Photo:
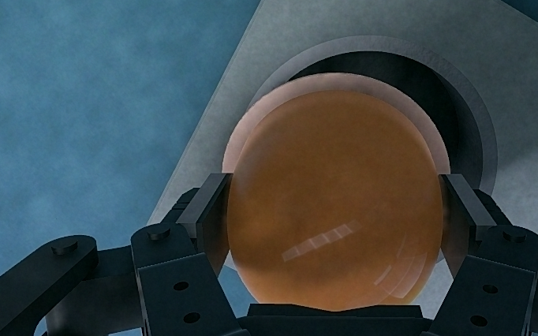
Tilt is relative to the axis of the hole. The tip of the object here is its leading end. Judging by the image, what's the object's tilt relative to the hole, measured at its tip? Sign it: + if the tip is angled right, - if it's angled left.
1.8°
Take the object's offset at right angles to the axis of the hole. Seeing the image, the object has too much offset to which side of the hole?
The left
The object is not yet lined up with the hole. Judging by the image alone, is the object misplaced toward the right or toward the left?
Toward the left
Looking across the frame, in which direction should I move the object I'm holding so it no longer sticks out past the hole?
To the right.
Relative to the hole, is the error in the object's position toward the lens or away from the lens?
Away from the lens
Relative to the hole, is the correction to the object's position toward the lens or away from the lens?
Toward the lens
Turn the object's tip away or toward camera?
away
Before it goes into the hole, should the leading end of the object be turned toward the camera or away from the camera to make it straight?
away
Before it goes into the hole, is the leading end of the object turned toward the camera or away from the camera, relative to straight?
toward
